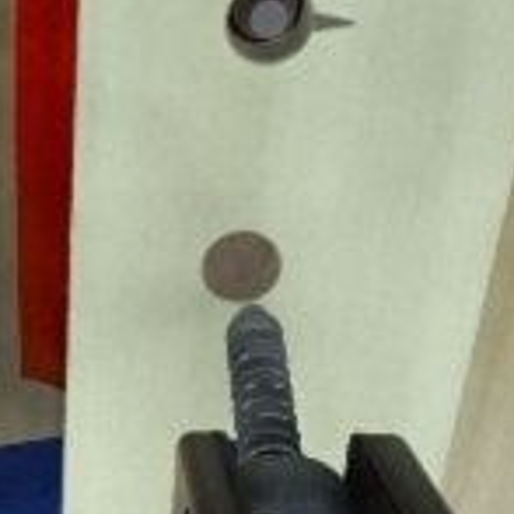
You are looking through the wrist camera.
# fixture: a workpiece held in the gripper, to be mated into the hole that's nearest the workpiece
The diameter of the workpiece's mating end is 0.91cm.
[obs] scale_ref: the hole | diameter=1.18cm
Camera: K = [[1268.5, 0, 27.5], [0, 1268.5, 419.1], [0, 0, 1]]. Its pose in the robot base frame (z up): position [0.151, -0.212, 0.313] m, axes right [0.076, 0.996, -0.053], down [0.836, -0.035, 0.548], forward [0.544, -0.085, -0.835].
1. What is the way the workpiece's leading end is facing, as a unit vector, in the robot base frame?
[-0.15, 0.01, -0.99]
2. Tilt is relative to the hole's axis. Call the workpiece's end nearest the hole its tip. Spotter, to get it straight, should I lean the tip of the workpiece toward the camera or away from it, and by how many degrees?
Away from the camera, 8.3°
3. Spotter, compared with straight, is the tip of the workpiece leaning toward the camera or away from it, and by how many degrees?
Toward the camera, 8.3°
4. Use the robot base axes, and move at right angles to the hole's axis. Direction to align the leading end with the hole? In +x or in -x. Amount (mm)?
-x, 4 mm
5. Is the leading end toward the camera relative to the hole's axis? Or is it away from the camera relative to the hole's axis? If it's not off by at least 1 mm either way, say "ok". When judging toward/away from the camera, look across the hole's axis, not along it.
Away
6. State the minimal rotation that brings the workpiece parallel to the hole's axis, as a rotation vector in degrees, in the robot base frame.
[-1, -9, 0]
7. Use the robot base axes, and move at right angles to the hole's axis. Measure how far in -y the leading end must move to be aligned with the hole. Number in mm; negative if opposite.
1
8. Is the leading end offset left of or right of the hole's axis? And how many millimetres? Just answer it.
0 mm
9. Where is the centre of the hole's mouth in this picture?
(241, 267)
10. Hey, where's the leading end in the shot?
(251, 318)
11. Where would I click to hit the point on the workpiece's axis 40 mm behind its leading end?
(275, 495)
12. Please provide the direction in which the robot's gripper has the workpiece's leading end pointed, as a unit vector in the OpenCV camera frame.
[0.05, -0.67, 0.74]
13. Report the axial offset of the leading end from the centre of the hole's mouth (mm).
9 mm
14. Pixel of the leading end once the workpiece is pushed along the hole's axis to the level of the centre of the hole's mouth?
(246, 290)
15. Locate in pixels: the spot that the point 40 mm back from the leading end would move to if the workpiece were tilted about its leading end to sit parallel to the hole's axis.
(280, 461)
